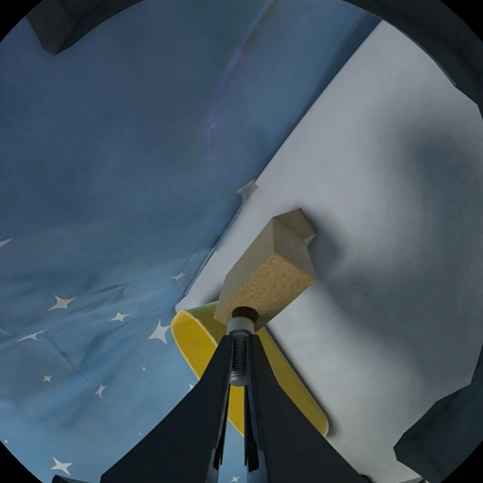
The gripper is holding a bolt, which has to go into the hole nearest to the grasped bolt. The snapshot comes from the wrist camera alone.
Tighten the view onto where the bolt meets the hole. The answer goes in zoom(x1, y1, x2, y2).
zoom(170, 300, 310, 440)
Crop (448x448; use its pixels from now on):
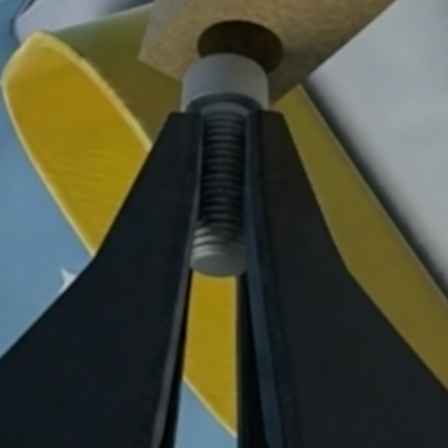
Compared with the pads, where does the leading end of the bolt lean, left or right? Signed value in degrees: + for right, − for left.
0
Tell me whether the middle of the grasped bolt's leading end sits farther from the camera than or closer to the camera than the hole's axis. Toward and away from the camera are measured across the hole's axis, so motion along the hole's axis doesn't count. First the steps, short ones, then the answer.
Leading end at (225, 78), hole at (240, 50)
Gap along the axis ≈ 3.8 mm
Pushed straight in, it lands at (228, 61)
Its miss has a component of 12.5 px farther from the camera
Scale that way ≈ 4.15 px/mm
Offset = 12.5 / 4.15 = 3.0 mm
=> farther
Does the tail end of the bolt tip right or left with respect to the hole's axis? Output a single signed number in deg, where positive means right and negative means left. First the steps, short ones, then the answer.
Leading end at (225, 78)
30 mm back along its center line: (219, 247)
If it were straight, that would be at (198, 246)
The difference has a component of 21.6 px right
At about 7.85 px/mm, that's 21.6 / 7.85 = 2.8 mm
Its tail end leans asin(2.8 / 30) = 5° that way, so its leading end points left
=> 5
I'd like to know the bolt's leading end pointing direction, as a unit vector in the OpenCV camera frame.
[0.02, -0.46, 0.89]
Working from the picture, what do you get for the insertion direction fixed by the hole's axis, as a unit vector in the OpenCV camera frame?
[0.11, -0.45, 0.88]
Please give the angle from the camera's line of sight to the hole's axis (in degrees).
47
